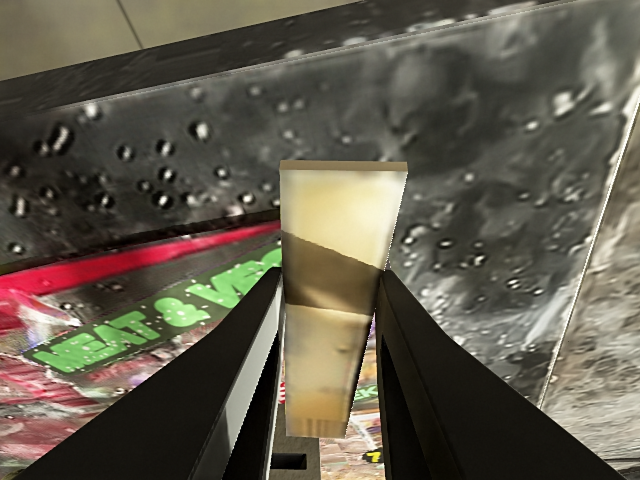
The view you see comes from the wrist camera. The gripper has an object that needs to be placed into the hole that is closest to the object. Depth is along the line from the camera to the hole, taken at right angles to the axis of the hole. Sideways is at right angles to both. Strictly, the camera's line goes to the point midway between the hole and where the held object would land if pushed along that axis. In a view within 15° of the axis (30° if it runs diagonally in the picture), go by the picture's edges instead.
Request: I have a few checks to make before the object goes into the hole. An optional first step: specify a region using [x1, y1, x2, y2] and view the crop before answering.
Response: [210, 240, 450, 480]
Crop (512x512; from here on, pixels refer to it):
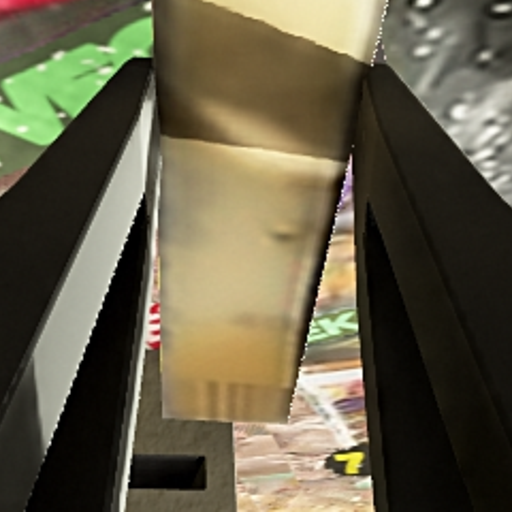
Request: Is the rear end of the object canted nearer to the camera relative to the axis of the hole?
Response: Yes
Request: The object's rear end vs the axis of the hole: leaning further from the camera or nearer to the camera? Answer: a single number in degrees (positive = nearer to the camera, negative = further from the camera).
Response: 5.4
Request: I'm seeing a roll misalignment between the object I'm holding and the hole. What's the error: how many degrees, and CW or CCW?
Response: 4.8° CW
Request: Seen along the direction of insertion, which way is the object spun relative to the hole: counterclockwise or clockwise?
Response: It's spun clockwise.
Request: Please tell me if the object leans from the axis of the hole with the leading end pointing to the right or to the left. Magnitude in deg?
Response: Right, 7.6°
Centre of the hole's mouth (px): (142, 471)
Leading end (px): (225, 414)
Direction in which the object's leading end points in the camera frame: [-0.04, 0.66, 0.75]
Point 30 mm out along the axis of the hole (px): (164, 411)
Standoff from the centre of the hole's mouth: 33.9 mm
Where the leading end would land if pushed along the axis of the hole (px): (192, 482)
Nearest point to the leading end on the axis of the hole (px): (168, 402)
